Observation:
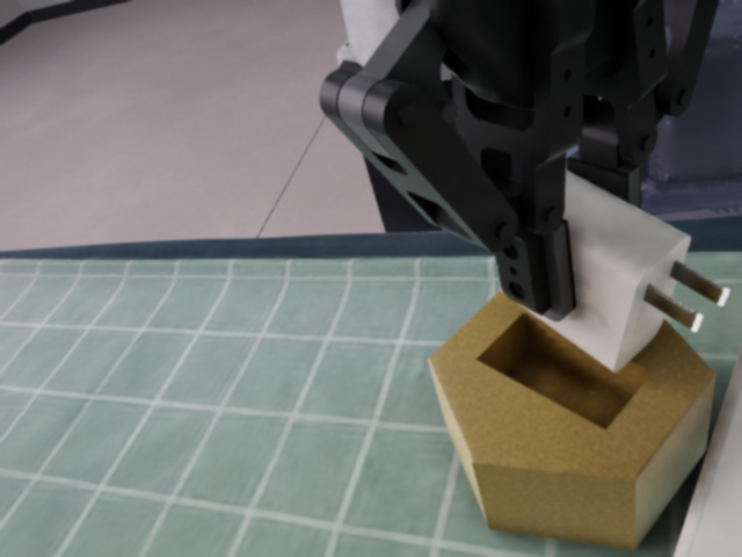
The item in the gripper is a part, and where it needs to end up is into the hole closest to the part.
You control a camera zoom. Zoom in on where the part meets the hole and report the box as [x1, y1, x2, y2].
[340, 150, 720, 530]
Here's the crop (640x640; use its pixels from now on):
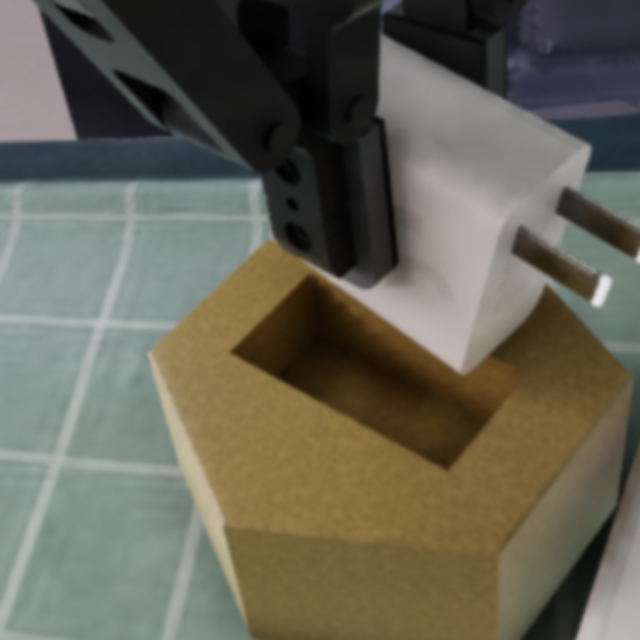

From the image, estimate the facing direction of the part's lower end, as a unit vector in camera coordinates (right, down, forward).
[0.12, 0.66, 0.74]

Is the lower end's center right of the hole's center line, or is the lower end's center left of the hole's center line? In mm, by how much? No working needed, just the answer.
6.6 mm right

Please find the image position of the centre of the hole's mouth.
(371, 362)

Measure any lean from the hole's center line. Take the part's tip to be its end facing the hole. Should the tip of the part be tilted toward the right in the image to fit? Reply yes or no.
yes

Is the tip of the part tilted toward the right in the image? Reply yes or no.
no

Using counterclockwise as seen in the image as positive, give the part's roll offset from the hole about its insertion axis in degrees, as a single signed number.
-5.4

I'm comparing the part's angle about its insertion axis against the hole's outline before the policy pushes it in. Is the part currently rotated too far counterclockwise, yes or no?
No.

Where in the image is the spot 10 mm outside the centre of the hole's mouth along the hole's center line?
(367, 329)

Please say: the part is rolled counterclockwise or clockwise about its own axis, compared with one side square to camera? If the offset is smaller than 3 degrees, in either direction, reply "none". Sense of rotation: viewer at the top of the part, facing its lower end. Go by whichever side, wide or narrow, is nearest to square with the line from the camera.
clockwise

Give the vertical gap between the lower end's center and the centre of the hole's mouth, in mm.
6.5

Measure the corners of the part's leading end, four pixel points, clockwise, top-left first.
(274, 243), (341, 190), (531, 314), (462, 379)

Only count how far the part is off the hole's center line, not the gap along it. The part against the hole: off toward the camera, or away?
away

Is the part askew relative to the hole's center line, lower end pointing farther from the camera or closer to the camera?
farther

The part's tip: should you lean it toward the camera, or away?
toward

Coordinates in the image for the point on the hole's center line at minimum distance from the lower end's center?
(369, 341)

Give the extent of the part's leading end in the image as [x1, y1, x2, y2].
[274, 190, 531, 379]

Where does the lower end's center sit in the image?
(397, 277)
